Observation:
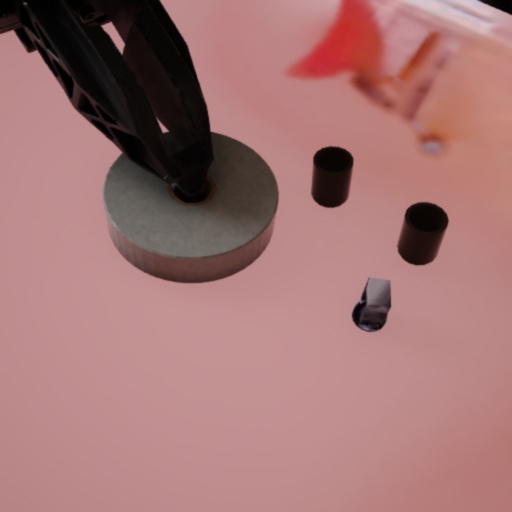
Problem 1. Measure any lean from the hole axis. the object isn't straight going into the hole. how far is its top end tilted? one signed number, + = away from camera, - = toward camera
-9°

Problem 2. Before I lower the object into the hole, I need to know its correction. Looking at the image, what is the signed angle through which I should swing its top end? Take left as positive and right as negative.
6°

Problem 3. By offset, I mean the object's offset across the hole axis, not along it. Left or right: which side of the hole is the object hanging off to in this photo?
left

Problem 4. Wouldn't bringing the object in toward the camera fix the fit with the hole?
No
